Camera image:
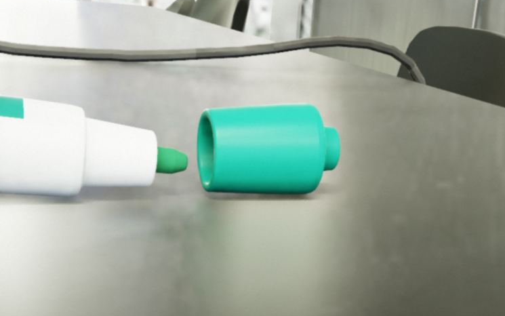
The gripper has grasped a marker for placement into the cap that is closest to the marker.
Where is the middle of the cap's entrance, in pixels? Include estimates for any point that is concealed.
(205, 150)

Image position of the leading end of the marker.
(186, 162)

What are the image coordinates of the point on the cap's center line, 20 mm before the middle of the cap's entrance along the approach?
(105, 148)

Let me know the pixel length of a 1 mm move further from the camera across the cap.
1.2

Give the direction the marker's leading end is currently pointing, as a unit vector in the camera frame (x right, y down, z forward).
[0.91, 0.04, 0.41]

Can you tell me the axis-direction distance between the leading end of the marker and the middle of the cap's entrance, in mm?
4 mm

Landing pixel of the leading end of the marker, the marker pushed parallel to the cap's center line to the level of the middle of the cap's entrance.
(206, 162)

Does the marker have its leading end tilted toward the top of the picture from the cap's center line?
No

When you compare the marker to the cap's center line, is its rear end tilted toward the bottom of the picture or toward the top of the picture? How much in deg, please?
Up, 5°
